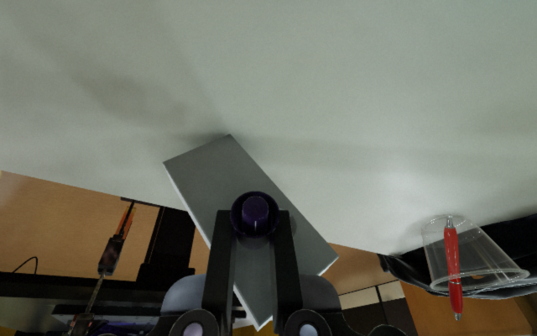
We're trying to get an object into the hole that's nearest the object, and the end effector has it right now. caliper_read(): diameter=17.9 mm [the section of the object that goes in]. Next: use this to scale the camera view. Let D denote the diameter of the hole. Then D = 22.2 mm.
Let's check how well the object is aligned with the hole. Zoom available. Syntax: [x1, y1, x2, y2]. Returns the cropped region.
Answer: [100, 126, 310, 336]
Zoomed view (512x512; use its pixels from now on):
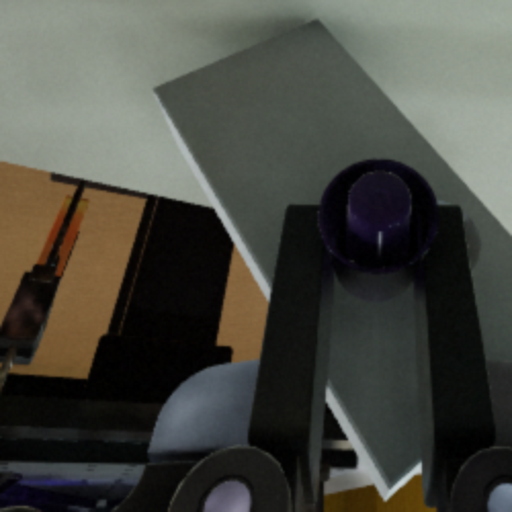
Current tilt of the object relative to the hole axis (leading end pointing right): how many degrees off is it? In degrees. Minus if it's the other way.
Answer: -1
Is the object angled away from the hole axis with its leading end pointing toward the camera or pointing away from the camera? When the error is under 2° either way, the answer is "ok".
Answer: away
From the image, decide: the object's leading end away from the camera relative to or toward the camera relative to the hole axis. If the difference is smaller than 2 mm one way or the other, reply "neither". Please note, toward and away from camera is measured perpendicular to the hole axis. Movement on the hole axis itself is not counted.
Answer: toward
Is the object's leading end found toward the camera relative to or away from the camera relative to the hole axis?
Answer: toward
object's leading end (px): [376, 258]
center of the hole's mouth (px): [434, 240]
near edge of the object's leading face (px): [368, 302]
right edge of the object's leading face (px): [419, 265]
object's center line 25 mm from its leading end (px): [379, 209]
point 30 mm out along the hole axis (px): [450, 175]
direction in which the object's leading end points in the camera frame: [-0.07, 0.53, 0.84]
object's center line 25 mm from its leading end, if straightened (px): [379, 191]
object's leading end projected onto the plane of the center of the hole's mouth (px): [374, 303]
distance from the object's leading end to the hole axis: 20.8 mm
